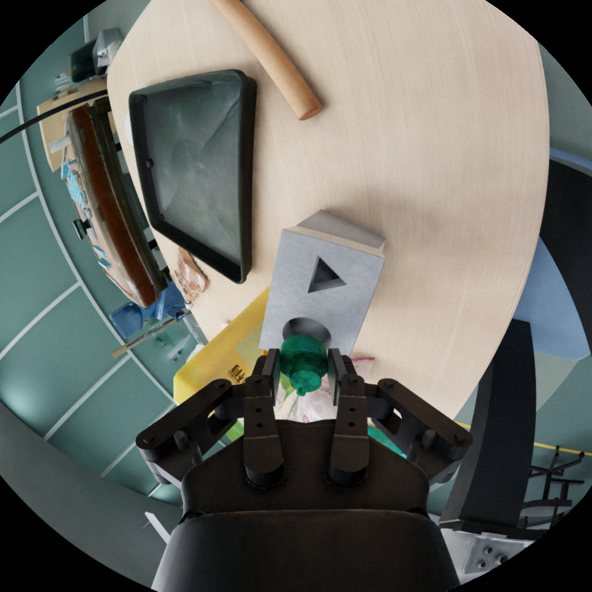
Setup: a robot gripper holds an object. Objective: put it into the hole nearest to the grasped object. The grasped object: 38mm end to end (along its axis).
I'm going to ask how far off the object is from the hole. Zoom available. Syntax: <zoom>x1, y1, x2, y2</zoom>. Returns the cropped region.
<zoom>260, 290, 370, 400</zoom>
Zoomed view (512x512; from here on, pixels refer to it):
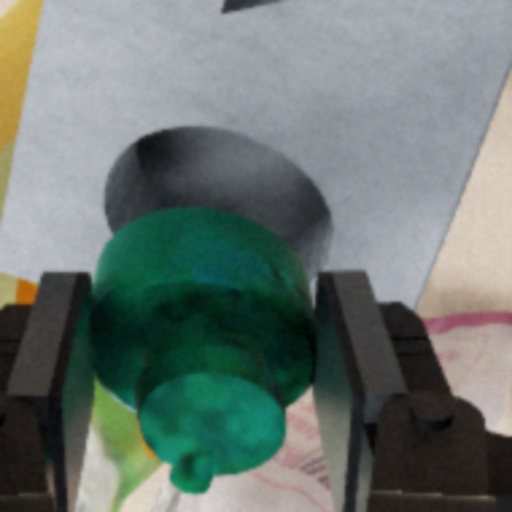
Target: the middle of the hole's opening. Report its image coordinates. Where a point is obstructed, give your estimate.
x=217, y=219
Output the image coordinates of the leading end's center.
x=203, y=288
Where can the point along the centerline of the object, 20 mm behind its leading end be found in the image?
x=207, y=358
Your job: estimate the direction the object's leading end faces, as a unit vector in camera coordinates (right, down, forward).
[-0.01, -0.31, 0.95]
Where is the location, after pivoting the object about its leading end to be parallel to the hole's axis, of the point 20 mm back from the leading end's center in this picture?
x=177, y=361
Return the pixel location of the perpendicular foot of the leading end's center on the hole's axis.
x=202, y=261
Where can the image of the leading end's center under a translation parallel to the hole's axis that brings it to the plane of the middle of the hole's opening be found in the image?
x=218, y=245
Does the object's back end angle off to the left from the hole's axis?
no
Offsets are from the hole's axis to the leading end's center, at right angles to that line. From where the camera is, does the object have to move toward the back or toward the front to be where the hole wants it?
front
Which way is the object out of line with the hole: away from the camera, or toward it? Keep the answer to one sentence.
It is out of line away from the camera.
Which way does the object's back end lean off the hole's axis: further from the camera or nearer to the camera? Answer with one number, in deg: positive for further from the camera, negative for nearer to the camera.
-6
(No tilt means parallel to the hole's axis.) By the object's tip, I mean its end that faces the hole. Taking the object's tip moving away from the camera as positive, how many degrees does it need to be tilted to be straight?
-6°
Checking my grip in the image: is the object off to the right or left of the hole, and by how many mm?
Right, 2 mm
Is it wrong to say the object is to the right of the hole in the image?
No
